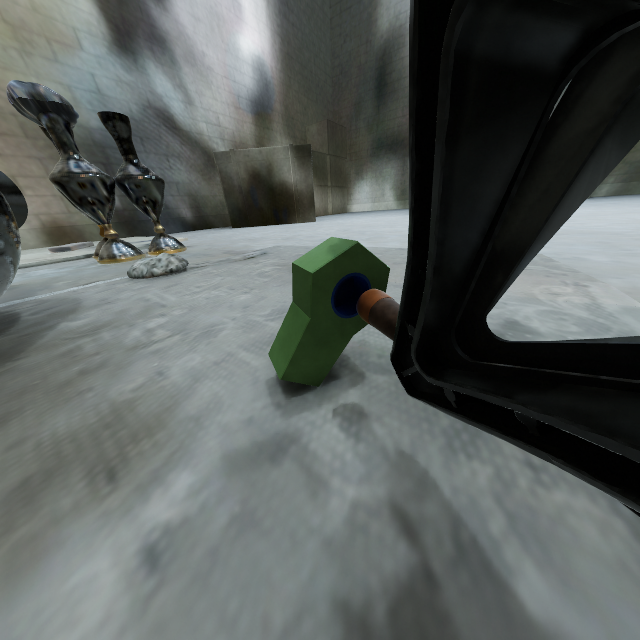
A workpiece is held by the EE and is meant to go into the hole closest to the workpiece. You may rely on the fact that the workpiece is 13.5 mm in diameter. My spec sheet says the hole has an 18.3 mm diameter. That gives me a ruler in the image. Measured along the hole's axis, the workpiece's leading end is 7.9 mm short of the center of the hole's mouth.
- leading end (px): (367, 301)
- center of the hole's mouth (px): (352, 296)
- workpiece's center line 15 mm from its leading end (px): (390, 318)
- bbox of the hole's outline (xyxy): [333, 275, 369, 315]
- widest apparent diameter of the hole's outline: 43 px
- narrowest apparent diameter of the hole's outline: 32 px
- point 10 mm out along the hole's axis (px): (366, 304)
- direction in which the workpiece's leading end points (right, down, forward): [-0.35, -0.47, 0.81]
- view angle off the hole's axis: 40°
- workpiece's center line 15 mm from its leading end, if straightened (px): (394, 315)
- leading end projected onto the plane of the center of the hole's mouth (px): (356, 296)
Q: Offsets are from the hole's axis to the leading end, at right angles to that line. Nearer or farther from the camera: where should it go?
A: nearer
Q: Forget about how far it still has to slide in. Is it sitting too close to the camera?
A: No
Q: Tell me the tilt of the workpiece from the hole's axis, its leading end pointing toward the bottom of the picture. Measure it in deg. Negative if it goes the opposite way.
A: -6
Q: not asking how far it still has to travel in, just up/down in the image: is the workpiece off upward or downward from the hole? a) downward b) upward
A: b
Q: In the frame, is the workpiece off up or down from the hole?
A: up
